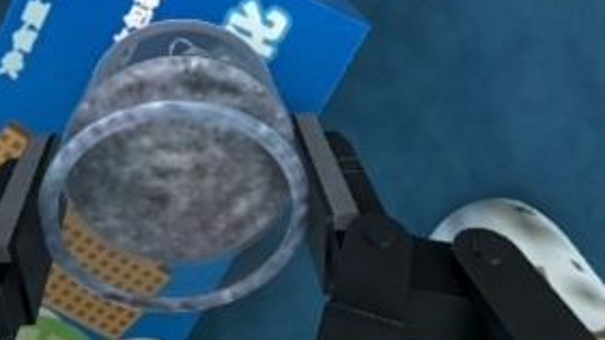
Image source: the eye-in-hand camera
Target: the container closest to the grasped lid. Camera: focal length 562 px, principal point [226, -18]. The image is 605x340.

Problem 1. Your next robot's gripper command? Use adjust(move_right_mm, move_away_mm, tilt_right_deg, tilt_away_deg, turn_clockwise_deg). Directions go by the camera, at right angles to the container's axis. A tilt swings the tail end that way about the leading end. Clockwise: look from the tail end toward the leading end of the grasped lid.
adjust(0.8, -4.0, 0, -7, 0)
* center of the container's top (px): [181, 164]
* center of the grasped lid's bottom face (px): [177, 197]
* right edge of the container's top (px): [299, 163]
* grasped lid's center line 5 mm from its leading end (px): [176, 213]
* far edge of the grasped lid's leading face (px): [175, 290]
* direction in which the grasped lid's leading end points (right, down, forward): [-0.07, -0.37, 0.92]
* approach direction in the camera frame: [-0.07, -0.26, 0.96]
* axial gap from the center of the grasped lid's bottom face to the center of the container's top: 7 mm
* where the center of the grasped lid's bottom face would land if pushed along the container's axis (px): [177, 178]
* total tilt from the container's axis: 7°
